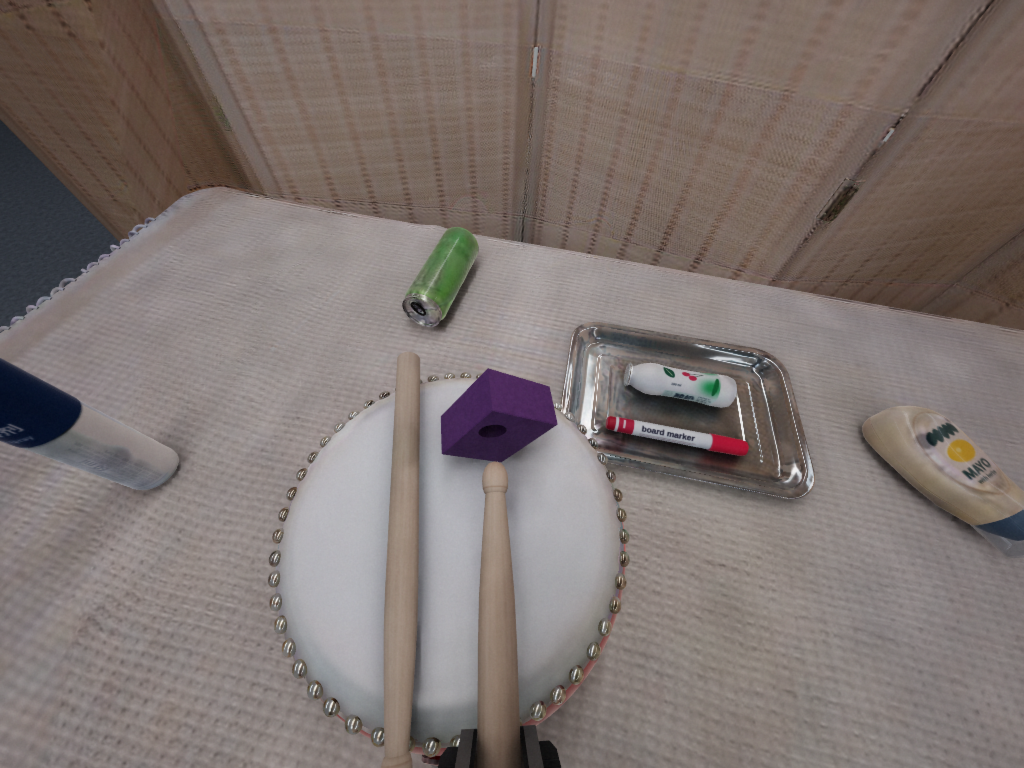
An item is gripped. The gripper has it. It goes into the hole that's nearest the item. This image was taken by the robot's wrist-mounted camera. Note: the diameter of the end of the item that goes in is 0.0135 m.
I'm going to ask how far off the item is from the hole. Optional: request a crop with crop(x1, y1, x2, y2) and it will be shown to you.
crop(380, 380, 590, 590)
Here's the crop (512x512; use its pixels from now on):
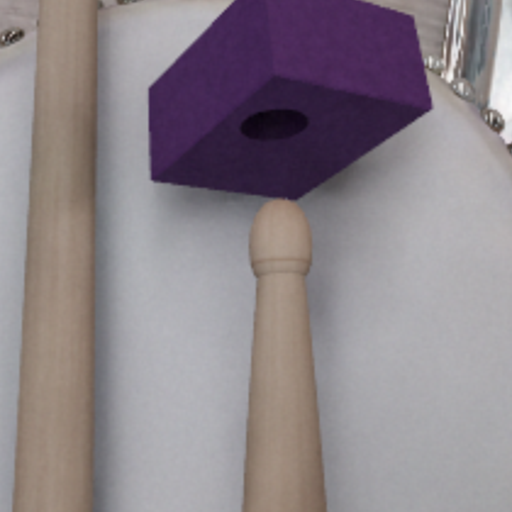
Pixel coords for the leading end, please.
(280, 199)
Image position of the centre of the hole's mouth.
(274, 125)
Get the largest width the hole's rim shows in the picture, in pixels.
69 px
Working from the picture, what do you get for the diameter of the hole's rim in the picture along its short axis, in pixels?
30 px
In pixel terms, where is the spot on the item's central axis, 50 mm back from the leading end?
(284, 455)
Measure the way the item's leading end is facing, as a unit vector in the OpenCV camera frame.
[-0.04, -0.89, 0.45]
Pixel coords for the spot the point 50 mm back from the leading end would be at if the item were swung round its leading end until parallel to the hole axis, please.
(306, 451)
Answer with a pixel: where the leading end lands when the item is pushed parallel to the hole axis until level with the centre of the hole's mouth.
(272, 130)
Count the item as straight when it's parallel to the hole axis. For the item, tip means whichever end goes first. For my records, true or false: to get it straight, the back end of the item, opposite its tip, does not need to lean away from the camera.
True
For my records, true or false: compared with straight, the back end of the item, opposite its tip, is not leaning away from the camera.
False
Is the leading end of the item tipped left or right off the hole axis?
Right
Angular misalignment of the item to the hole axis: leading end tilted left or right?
Right
